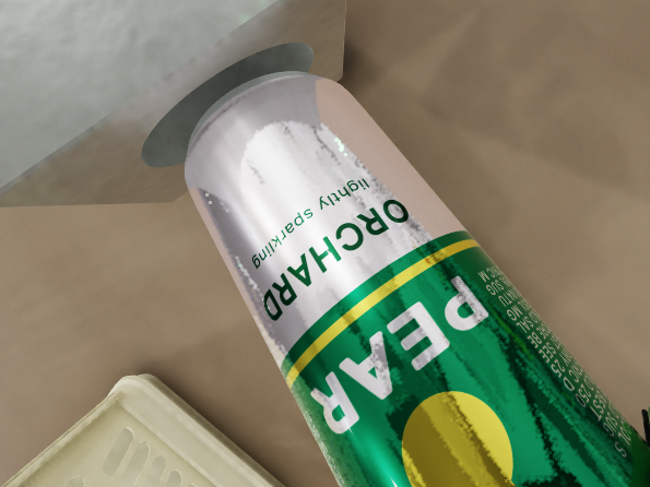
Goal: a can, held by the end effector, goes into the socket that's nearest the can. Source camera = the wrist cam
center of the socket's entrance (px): (236, 107)
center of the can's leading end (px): (271, 136)
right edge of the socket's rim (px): (313, 53)
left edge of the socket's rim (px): (150, 166)
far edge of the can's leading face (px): (296, 172)
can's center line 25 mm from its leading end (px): (312, 197)
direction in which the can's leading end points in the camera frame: [-0.58, -0.71, 0.40]
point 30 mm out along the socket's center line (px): (300, 186)
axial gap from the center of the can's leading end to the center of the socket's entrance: 12.9 mm
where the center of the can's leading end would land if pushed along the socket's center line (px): (243, 102)
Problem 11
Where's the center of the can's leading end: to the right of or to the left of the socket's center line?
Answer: right
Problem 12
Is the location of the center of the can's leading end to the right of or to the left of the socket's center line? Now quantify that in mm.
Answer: right, 2.7 mm
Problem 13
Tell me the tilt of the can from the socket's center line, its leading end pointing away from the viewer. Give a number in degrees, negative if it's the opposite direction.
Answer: 27
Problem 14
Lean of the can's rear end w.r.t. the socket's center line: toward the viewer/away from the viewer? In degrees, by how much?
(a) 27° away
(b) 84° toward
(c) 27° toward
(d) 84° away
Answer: c
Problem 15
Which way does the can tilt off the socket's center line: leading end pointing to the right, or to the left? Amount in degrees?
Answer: right, 4°
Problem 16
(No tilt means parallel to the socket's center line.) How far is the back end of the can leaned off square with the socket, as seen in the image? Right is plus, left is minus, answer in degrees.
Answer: -4°
